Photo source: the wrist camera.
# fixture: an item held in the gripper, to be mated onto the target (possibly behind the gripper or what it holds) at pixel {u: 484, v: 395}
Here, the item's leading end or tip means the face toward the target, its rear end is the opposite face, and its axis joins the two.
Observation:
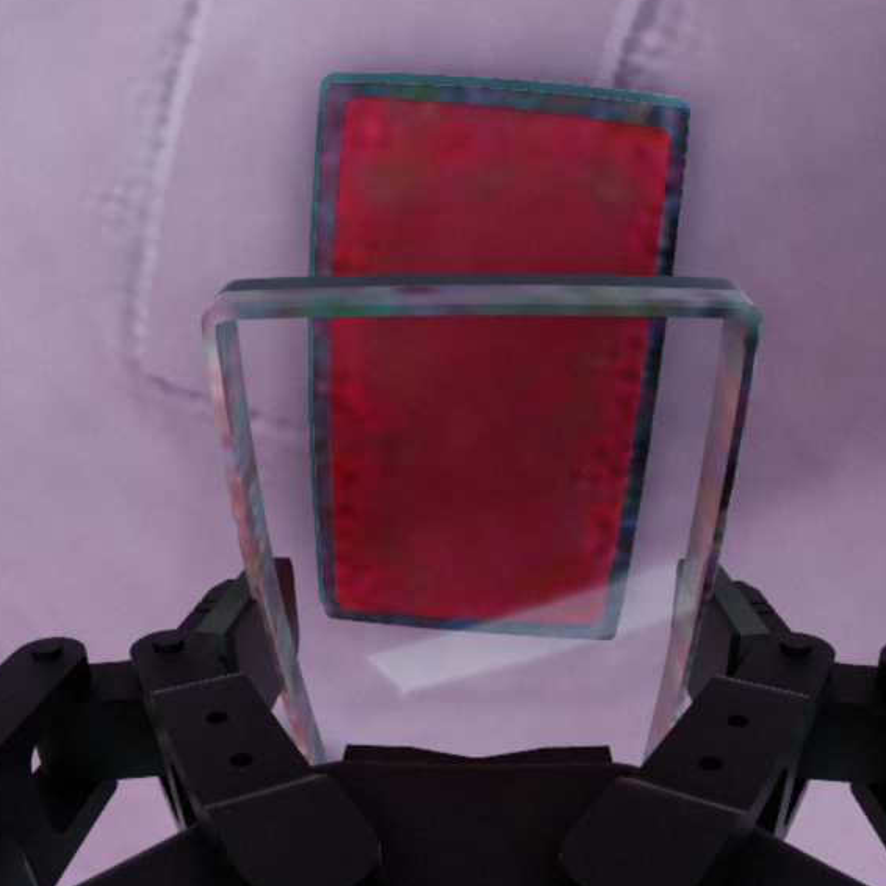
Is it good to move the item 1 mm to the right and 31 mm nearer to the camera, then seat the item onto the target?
Not yet. Tilt the item's rear end 9.1 degrees nearer to the camera, pivoting on its leading end. Roll it 3.8 degrees clockwise, as seen from its rear end. Then make that move, and push it straight on.

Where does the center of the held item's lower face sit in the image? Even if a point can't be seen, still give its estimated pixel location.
[480, 614]

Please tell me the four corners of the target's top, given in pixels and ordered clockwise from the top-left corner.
[318, 80], [693, 108], [618, 643], [320, 628]

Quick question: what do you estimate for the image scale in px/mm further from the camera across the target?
4.6

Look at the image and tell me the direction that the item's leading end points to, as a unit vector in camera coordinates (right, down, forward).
[-0.03, -0.51, 0.86]

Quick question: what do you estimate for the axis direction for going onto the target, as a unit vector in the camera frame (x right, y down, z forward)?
[-0.03, -0.36, 0.93]

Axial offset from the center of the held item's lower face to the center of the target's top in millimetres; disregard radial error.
33 mm

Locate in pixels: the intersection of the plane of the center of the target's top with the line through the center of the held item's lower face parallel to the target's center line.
[481, 527]

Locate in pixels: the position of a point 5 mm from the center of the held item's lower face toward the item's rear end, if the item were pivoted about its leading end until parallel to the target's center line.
[480, 630]
